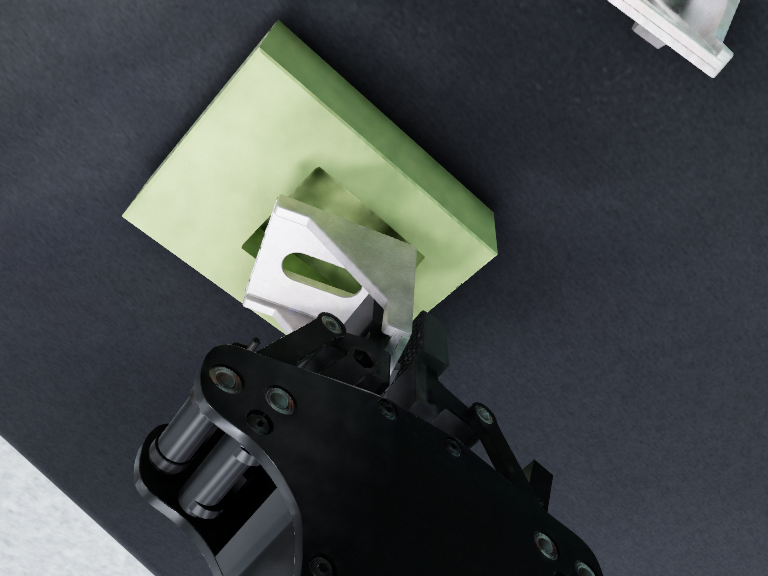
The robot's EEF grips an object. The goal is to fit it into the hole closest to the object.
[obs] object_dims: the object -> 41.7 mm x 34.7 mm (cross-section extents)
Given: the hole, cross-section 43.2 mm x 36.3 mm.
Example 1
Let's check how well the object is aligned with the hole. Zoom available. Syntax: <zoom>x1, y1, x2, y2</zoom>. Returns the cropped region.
<zoom>120, 50, 480, 410</zoom>
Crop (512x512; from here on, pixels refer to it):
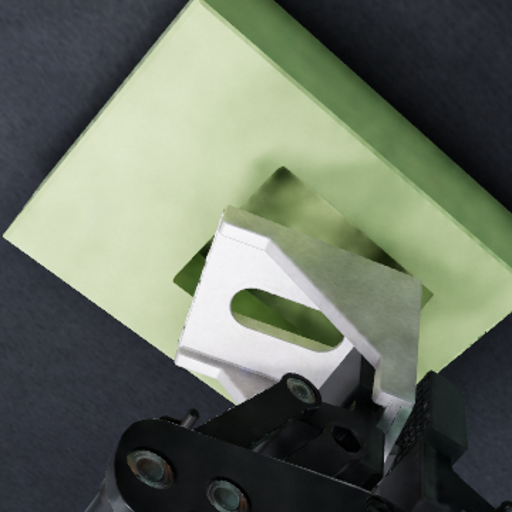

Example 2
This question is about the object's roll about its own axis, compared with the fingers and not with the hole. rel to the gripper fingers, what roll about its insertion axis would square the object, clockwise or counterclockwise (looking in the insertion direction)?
clockwise

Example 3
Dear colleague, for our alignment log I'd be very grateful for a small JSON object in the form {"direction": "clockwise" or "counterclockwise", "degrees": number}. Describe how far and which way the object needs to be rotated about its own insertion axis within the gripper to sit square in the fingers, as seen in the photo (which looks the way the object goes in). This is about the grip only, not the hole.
{"direction": "clockwise", "degrees": 14.1}

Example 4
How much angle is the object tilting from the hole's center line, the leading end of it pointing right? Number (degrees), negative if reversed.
0.1

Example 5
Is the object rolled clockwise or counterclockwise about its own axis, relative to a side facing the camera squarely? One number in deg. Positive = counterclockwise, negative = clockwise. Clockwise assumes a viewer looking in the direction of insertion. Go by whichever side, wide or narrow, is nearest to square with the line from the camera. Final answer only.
-7.3

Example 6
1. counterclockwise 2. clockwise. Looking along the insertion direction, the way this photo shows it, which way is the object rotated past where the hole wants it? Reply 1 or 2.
1

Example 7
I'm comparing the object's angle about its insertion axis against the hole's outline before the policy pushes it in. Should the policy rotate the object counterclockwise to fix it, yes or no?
No.

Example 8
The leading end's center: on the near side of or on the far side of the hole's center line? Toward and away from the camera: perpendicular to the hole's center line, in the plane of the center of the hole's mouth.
Near side

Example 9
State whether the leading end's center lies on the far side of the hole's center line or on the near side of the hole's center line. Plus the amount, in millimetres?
Near side, 2 mm

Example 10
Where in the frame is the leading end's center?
(301, 307)

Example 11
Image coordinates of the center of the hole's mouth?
(306, 289)

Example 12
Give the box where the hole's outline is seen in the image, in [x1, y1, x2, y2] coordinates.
[170, 164, 444, 399]

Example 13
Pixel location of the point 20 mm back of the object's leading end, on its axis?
(287, 366)

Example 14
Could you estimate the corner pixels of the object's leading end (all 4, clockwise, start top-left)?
(220, 259), (394, 322), (379, 352), (209, 291)

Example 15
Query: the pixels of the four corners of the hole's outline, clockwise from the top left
(281, 164), (444, 299), (328, 399), (170, 280)

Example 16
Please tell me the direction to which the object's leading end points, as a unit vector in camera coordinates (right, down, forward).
[0.07, -0.56, 0.83]

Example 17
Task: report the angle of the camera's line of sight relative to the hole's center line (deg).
32.3 degrees

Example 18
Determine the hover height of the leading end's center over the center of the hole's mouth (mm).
10 mm

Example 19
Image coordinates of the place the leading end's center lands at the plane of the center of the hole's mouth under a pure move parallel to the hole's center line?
(307, 281)

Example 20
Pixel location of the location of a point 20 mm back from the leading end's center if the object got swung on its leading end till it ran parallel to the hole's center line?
(287, 366)
